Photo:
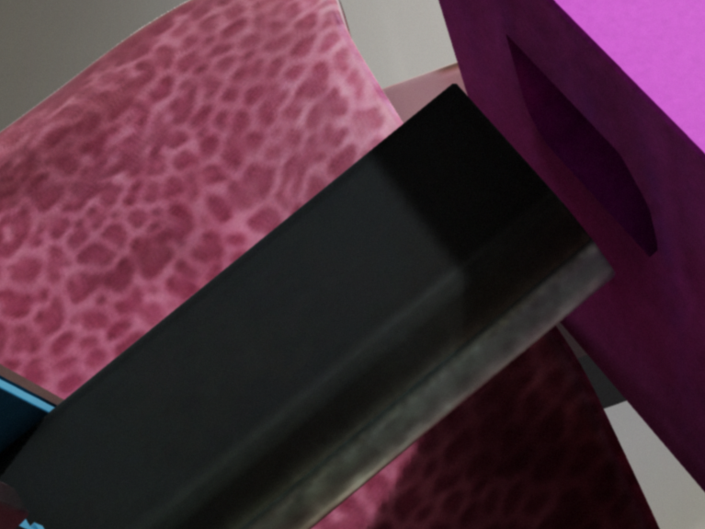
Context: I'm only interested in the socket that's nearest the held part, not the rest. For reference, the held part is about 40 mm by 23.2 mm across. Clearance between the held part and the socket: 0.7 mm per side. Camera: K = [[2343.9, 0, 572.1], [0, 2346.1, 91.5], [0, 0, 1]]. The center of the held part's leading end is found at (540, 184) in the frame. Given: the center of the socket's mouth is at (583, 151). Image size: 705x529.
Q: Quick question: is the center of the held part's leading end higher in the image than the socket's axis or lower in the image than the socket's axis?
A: Lower
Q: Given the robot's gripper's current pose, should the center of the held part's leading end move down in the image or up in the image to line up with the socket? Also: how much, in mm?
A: Up, 0.9 mm
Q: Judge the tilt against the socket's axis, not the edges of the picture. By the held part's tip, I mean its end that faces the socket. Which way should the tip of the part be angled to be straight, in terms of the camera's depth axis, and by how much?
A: Away from the camera, 10°
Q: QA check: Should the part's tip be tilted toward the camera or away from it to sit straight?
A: The tip should be tilted 10° away from the camera.
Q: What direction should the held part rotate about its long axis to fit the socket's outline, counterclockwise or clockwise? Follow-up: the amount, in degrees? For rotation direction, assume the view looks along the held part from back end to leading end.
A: Counterclockwise, 1°
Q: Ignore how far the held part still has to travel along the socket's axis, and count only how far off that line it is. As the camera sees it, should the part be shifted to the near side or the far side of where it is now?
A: the near side
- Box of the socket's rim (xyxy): [507, 34, 657, 255]
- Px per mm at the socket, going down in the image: 6.0
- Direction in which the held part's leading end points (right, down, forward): [0.77, -0.63, 0.09]
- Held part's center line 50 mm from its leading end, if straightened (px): (284, 341)
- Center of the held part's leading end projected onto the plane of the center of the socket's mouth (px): (578, 161)
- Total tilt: 13°
